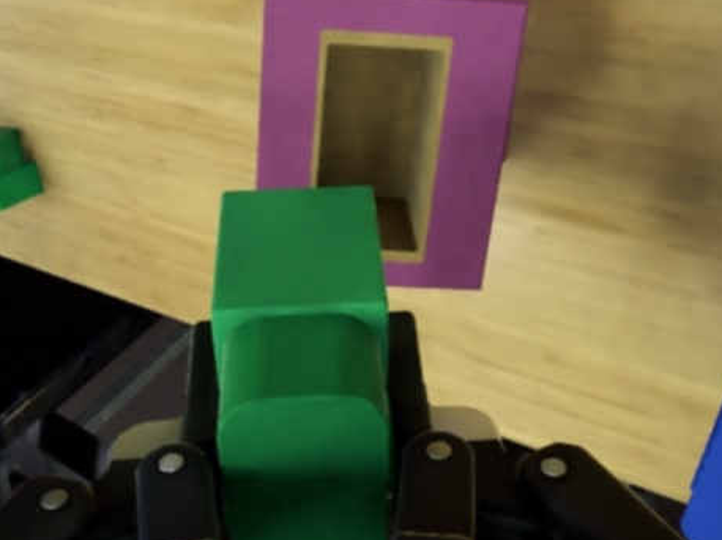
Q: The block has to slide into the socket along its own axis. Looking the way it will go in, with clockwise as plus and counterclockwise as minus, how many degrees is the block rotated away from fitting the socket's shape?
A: -5.7°
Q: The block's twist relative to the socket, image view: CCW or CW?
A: CCW
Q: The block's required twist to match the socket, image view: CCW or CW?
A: CW
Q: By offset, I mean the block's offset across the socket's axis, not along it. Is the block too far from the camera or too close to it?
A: Too far from the camera, by 2.4 mm.
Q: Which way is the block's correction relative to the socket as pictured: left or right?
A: Right
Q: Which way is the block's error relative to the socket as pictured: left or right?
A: Left
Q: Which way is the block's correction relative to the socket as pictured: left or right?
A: Right
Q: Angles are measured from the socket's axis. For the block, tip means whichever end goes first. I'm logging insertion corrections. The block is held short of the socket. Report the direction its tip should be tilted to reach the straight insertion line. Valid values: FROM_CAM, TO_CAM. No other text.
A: FROM_CAM
